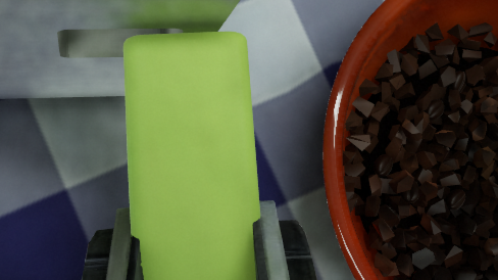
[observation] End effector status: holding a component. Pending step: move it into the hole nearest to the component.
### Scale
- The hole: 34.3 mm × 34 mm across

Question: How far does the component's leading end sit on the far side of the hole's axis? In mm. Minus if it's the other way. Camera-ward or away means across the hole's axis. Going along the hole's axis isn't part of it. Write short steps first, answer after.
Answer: Leading end at (182, 45), hole at (118, 44)
Gap along the axis ≈ 1.9 mm
Pushed straight in, it lands at (181, 39)
Its miss has a component of 2.6 px to the near side
Scale that way ≈ 0.84 px/mm
Offset = 2.6 / 0.84 = 3.1 mm
=> -3.1

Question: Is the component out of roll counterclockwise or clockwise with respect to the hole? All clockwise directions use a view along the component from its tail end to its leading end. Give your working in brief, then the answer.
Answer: Across its leading end, its midline runs from (125, 48) to (238, 43)
Matched to the hole, that would run from (125, 46) to (237, 44)
So it's rolled about 5° counterclockwise
=> Counterclockwise

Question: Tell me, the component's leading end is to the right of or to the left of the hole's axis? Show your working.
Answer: Leading end at (182, 45), hole at (118, 44)
Gap along the axis ≈ 1.9 mm
Pushed straight in, it lands at (181, 39)
Its miss has a component of 63.8 px right
Scale that way ≈ 3.46 px/mm
Offset = 63.8 / 3.46 = 18.4 mm
=> Right

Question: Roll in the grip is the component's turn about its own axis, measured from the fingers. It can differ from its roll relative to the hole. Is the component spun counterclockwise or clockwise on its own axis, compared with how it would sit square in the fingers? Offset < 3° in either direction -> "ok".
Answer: Clockwise

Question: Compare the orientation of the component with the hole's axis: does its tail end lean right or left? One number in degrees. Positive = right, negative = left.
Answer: 0

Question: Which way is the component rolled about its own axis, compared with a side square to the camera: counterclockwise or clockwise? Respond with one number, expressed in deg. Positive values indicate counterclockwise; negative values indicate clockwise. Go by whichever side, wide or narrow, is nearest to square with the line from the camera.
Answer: -4
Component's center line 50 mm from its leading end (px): (192, 222)
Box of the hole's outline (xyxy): [56, 28, 184, 58]
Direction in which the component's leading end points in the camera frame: [-0.06, -0.98, 0.18]
